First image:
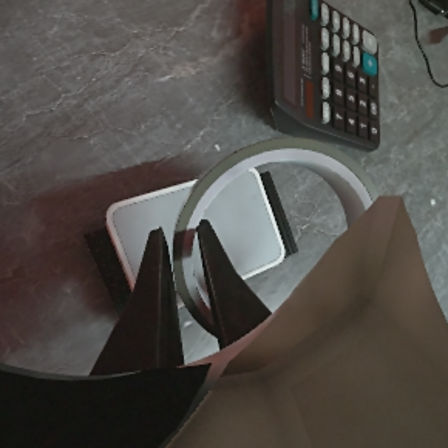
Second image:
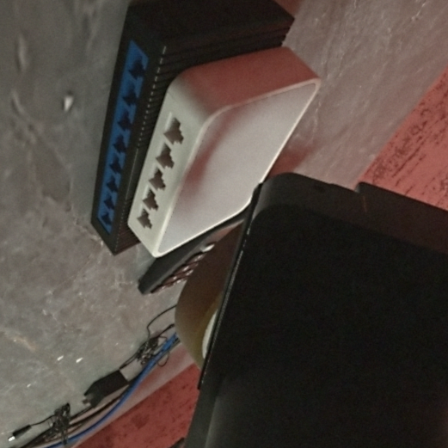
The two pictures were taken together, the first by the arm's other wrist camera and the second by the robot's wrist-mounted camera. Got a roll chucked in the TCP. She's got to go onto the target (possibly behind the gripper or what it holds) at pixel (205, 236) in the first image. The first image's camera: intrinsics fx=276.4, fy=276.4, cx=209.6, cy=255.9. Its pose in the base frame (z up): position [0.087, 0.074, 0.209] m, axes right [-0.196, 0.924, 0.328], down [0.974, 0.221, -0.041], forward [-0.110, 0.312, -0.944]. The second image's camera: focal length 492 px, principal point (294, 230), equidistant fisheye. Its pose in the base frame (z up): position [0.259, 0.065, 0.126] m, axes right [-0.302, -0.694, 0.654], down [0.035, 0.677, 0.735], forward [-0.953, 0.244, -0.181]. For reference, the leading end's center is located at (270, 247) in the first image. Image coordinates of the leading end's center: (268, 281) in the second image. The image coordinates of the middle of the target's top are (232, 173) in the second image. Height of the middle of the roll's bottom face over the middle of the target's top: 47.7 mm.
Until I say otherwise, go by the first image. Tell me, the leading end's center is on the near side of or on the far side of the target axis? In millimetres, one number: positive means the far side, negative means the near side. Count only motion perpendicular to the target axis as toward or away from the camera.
13.6

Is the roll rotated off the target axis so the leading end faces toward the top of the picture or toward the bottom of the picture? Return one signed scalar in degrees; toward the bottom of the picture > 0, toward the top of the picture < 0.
-15

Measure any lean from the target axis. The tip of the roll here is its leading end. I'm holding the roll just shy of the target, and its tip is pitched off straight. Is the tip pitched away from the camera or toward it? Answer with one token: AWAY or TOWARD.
AWAY

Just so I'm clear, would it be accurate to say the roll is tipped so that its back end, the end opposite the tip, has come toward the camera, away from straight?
Yes
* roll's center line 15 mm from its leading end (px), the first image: (282, 256)
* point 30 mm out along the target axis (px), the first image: (223, 229)
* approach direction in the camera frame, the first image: [-0.33, 0.04, 0.94]
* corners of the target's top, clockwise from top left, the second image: (209, 110), (329, 74), (246, 209), (149, 263)
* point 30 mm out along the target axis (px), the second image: (275, 221)
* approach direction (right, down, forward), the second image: [-0.65, -0.73, 0.18]
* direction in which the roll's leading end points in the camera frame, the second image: [-0.59, -0.61, 0.53]
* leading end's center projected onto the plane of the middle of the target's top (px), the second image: (200, 200)
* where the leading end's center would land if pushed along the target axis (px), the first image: (230, 252)
